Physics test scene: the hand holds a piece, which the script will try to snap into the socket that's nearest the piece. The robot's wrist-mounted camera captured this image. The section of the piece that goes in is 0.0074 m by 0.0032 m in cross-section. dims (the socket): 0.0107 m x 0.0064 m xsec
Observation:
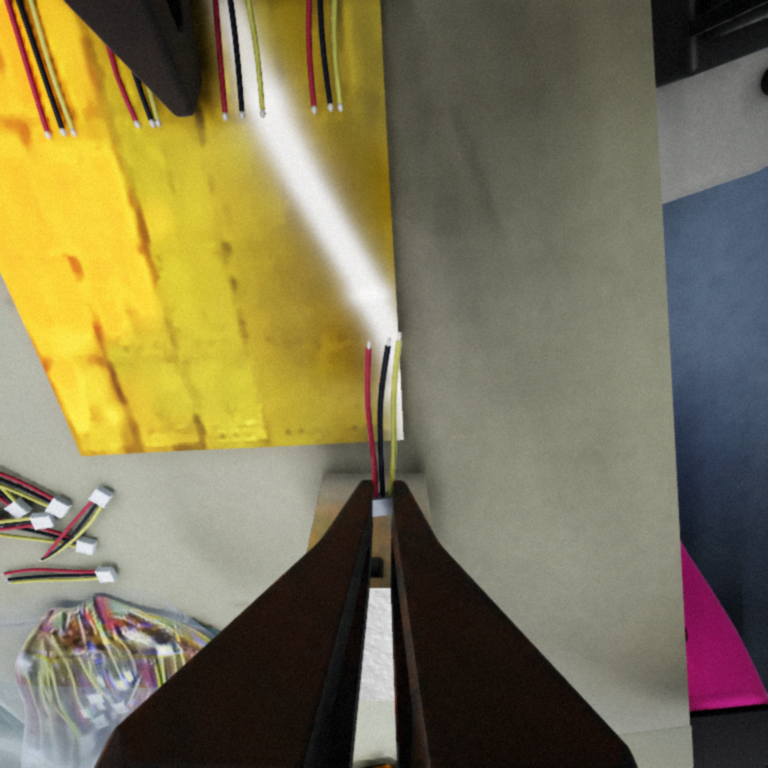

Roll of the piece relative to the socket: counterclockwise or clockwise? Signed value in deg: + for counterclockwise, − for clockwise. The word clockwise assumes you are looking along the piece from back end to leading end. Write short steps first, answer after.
Across its leading end, its midline runs from (371, 514) to (393, 511)
Matched to the socket, that would run from (370, 512) to (394, 512)
So it's rolled about 10° counterclockwise
=> 10
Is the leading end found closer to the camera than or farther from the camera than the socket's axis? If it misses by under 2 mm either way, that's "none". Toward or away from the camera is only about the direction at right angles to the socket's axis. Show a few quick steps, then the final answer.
Leading end at (382, 512), socket at (362, 567)
Gap along the axis ≈ 19.9 mm
Pushed straight in, it lands at (382, 566)
Its miss has a component of 0.3 px farther from the camera
Scale that way ≈ 2.82 px/mm
Offset = 0.3 / 2.82 = 0.1 mm
=> none
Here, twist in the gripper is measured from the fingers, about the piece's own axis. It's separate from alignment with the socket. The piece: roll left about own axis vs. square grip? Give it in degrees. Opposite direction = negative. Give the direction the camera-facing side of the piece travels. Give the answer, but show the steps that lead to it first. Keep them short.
Across its leading end, its midline runs from (371, 514) to (393, 511)
Square in the fingers, that would run from (370, 512) to (394, 513)
So it's rolled about 11° right
=> -11
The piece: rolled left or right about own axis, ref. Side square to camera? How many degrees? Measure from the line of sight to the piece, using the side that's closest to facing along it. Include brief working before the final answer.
Across its leading end, its midline runs from (371, 514) to (393, 511)
Square to the camera, that would run from (370, 512) to (394, 512)
So it's rolled about 10° right
=> right, 10°
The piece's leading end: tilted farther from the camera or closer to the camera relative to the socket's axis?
farther
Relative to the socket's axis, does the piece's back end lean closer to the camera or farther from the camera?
closer
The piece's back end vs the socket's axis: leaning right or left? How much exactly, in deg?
right, 1°
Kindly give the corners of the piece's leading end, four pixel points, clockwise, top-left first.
(370, 510), (392, 507), (394, 515), (371, 518)
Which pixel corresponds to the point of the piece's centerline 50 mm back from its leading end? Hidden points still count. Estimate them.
(384, 342)
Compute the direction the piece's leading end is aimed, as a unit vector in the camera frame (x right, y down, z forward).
[-0.01, 0.87, 0.50]
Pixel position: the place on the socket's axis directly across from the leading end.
(360, 513)
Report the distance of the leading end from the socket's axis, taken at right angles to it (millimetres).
6.0 mm
